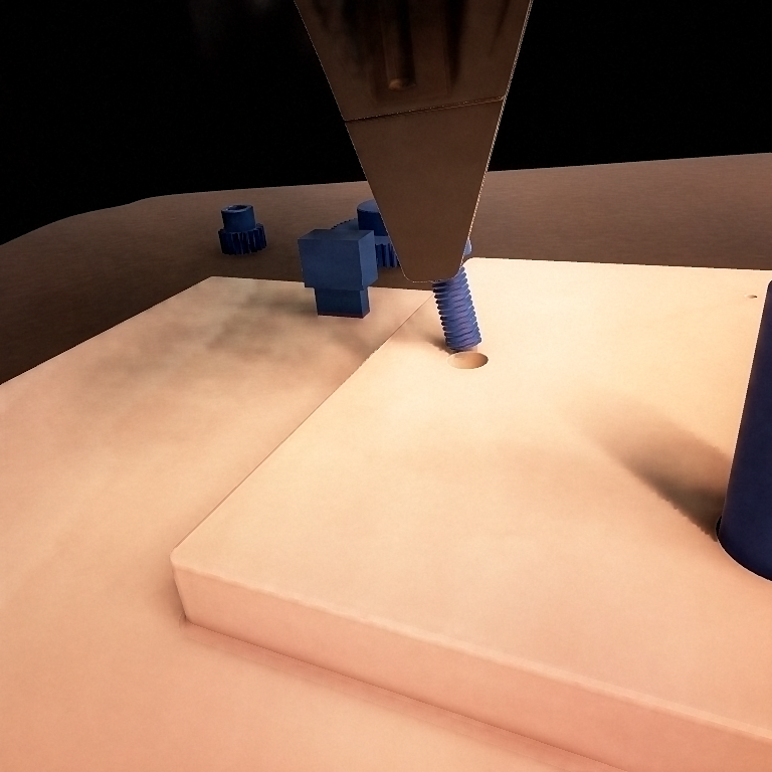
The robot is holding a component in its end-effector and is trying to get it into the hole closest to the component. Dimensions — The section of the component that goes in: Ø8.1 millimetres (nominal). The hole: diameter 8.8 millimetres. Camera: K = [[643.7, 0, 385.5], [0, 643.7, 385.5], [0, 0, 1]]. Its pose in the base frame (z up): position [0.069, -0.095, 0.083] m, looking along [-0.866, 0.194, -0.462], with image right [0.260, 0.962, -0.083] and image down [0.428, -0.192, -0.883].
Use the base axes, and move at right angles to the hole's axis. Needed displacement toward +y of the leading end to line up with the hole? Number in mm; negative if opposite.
-1
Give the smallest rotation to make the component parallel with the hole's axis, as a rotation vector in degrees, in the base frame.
[-9, 8, 0]
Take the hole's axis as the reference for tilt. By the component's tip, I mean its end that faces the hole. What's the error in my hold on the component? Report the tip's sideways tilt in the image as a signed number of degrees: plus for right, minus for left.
11°
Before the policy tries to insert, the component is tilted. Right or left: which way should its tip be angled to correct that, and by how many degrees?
Left, 11 degrees
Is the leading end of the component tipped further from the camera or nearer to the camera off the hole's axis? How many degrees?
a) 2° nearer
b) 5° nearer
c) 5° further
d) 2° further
b
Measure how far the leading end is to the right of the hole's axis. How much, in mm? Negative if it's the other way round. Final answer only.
-1
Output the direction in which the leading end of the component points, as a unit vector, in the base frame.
[0.14, 0.16, -0.98]
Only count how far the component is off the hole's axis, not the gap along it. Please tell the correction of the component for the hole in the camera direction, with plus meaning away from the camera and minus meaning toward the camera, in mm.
-5 mm
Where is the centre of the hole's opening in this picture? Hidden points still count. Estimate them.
(467, 359)
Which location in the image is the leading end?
(464, 343)
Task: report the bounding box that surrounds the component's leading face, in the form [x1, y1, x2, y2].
[447, 336, 481, 350]
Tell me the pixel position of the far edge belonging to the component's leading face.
(464, 337)
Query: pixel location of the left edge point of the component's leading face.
(447, 347)
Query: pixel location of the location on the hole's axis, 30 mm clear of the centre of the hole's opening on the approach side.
(463, 226)
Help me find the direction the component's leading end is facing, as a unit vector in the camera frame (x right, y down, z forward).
[0.27, 0.89, 0.36]
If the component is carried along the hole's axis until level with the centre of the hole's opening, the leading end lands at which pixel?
(464, 350)
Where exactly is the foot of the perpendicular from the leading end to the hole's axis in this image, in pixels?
(467, 352)
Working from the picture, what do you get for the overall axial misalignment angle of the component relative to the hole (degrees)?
12
